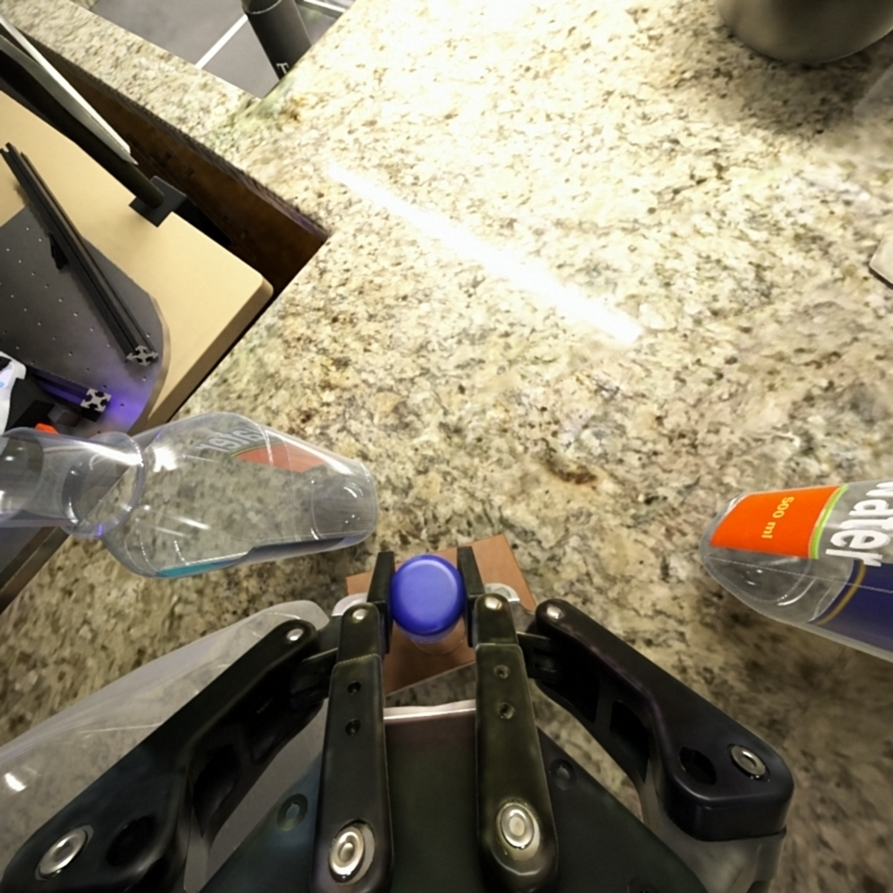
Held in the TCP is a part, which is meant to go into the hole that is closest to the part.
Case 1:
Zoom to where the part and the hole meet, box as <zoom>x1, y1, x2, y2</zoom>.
<zoom>330, 530, 500, 700</zoom>
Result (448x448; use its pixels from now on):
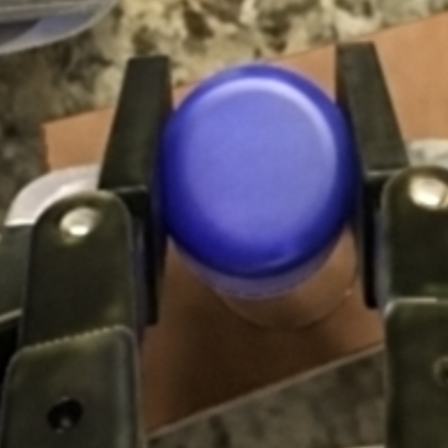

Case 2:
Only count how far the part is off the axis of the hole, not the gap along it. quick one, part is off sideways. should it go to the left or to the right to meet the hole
to the right

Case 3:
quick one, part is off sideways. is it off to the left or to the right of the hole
to the left

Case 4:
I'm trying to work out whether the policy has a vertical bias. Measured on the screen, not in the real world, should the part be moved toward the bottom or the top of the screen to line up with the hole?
Top

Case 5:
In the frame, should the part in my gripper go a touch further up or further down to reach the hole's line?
up

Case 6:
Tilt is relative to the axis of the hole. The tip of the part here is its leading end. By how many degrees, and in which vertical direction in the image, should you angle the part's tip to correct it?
3° down

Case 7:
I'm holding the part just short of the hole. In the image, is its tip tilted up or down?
Up

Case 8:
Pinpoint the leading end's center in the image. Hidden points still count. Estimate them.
(257, 191)

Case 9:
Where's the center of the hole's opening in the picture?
(283, 231)

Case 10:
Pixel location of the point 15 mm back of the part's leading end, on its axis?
(256, 170)

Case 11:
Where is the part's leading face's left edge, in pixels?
(164, 190)

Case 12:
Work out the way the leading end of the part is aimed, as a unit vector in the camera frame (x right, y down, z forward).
[-0.04, 0.60, 0.80]

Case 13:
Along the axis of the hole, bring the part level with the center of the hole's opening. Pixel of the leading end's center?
(250, 234)

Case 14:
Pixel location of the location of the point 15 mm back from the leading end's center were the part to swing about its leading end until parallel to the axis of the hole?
(261, 165)
